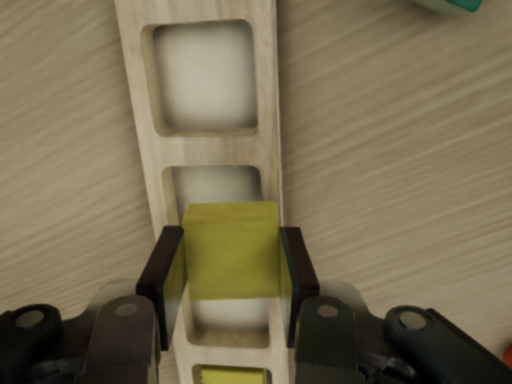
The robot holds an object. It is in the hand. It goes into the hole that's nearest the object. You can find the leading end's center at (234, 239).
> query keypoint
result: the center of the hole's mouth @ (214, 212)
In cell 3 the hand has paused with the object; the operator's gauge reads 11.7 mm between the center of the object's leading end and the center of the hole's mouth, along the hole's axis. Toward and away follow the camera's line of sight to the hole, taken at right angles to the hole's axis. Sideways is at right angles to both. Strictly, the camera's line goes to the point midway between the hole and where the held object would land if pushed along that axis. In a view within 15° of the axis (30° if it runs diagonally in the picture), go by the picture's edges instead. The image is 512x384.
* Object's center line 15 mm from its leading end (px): (232, 260)
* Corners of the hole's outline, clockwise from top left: (159, 166), (260, 165), (264, 255), (173, 253)
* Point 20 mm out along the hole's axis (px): (201, 236)
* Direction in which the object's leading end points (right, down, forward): [-0.02, -0.36, 0.93]
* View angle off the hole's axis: 28.6°
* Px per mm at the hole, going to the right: 2.5
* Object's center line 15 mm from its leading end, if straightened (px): (226, 260)
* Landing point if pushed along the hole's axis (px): (239, 224)
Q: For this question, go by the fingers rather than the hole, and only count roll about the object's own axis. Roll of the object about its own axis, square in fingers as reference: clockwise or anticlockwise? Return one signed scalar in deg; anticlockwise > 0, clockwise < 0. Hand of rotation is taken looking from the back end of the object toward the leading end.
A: 3.1
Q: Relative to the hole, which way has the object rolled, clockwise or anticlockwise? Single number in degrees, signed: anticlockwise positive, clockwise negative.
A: -1.3
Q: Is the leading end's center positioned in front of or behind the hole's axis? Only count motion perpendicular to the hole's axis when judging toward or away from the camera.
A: Behind
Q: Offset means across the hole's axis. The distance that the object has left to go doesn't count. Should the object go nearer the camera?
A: Yes
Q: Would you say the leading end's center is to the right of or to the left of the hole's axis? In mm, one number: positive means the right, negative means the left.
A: 11
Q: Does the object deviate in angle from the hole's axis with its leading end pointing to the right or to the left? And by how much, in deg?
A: Left, 6.9°
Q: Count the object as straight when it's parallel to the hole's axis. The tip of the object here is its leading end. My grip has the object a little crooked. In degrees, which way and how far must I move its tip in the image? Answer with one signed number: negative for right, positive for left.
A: -6.9°
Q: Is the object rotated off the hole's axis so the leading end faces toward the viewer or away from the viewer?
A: Away
